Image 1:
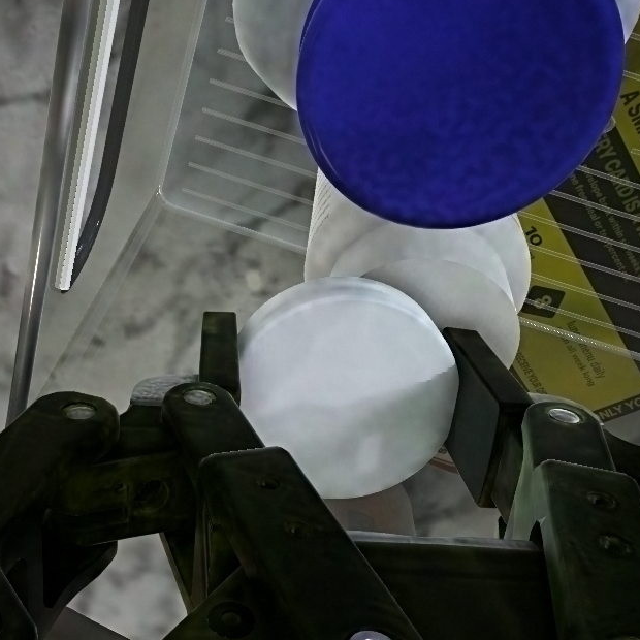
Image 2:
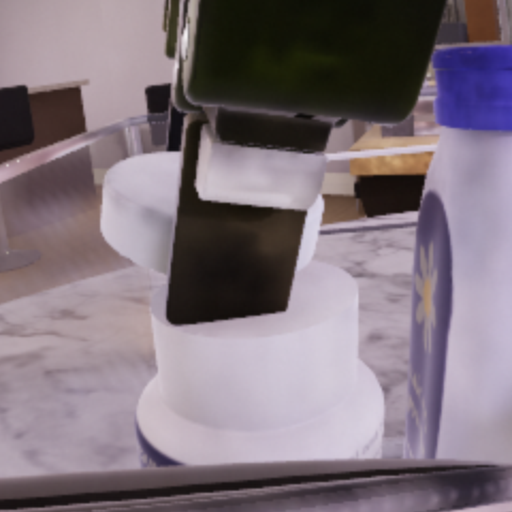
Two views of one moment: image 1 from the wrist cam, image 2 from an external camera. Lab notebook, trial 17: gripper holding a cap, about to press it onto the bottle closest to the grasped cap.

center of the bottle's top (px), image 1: (419, 340)
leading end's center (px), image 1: (335, 378)
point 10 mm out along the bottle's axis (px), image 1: (421, 369)
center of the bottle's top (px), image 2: (253, 291)
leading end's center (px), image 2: (208, 232)
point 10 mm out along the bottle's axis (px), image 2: (249, 243)
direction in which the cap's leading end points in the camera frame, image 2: [-0.07, 0.94, 0.35]
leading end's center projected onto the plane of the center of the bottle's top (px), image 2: (212, 268)
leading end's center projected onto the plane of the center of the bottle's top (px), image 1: (336, 354)
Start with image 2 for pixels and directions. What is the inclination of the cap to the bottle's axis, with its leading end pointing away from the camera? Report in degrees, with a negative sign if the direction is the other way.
+8
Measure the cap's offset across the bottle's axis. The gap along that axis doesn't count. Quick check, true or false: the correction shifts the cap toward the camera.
True
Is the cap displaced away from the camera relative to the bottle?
Yes
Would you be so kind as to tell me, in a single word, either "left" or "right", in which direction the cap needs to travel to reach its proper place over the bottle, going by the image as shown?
right
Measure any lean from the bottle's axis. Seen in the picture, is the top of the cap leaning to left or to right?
right
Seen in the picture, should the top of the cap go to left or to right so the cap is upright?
left
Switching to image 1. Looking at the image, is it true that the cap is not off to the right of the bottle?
Yes
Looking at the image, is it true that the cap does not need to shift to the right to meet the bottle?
No
